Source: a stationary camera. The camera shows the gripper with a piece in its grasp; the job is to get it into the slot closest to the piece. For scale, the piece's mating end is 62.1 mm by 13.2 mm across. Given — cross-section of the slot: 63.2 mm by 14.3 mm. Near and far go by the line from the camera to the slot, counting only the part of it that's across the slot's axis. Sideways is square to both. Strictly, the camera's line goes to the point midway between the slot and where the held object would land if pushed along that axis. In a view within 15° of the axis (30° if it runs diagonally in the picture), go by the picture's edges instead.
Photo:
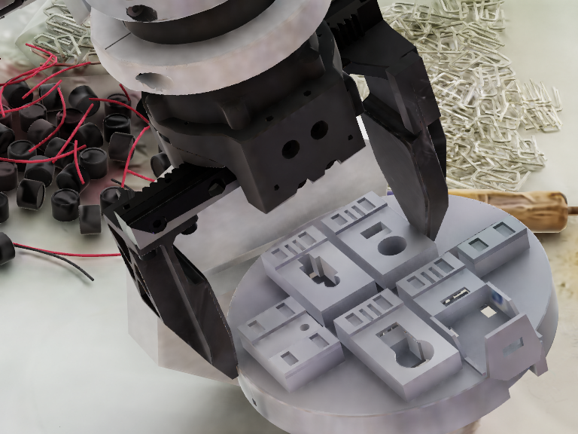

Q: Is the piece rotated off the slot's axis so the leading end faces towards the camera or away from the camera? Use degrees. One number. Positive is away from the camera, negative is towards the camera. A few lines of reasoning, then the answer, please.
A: If it were straight, the piece would be seen about 52° from end-on
It's seen about 43° from end-on
Its back end leans 52 - 43 = 9° towards the camera, so its leading end points away from the camera
Answer: 9
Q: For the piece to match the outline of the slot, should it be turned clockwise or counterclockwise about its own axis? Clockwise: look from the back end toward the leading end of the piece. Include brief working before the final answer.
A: Across its leading end, its midline runs from (274, 256) to (334, 221)
Matched to the slot, that would run from (273, 250) to (335, 227)
So it's rolled about 11° counterclockwise
Answer: Clockwise
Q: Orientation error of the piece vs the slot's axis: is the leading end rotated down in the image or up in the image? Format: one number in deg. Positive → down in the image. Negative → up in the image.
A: 1
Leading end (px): (304, 238)
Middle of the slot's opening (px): (276, 255)
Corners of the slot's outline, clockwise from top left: (199, 272), (351, 206), (349, 238), (199, 304)
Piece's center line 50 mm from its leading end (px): (385, 308)
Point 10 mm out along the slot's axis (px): (293, 271)
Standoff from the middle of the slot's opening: 4.2 mm
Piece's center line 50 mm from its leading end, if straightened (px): (394, 322)
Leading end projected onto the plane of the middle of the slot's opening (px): (297, 232)
